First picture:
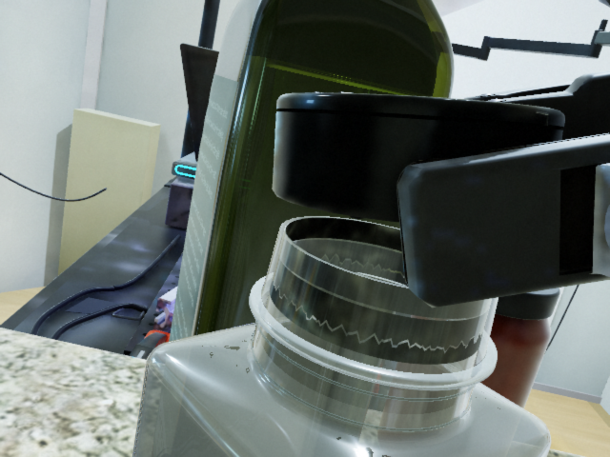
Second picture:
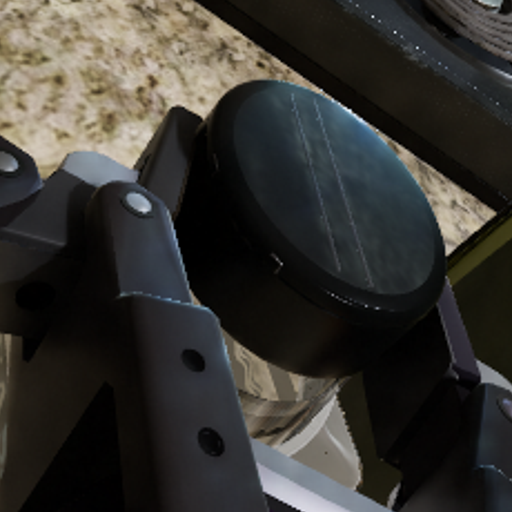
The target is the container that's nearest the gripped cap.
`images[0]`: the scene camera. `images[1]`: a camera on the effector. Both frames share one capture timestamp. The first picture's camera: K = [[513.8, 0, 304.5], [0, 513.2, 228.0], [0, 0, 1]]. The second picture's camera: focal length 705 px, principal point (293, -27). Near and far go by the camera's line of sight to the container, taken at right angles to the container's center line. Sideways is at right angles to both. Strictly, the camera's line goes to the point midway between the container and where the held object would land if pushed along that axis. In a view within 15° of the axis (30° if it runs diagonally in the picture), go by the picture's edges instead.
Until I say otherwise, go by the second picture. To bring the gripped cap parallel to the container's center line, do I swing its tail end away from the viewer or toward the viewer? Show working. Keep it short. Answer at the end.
Leading end at (280, 242)
10 mm back along its center line: (308, 211)
If it were straight, that would be at (304, 214)
The difference has a component of 5.7 px away from the viewer
At about 3.64 px/mm, that's 5.7 / 3.64 = 1.6 mm
Its tail end leans asin(1.6 / 10) = 9° that way, so its leading end points toward the viewer
Final answer: toward
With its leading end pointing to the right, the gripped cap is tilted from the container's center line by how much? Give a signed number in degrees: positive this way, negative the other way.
-1
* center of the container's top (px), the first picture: (388, 247)
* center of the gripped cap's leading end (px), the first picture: (404, 199)
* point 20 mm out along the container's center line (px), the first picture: (412, 158)
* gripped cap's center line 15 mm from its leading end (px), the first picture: (412, 126)
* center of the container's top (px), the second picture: (267, 282)
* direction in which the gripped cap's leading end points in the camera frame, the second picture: [-0.56, 0.74, 0.36]
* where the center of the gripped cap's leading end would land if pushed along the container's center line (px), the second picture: (254, 272)
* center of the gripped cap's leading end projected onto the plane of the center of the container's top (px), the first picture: (390, 252)
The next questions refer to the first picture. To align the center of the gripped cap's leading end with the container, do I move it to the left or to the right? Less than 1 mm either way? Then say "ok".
ok
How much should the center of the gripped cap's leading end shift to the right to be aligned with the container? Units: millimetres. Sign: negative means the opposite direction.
-0.6
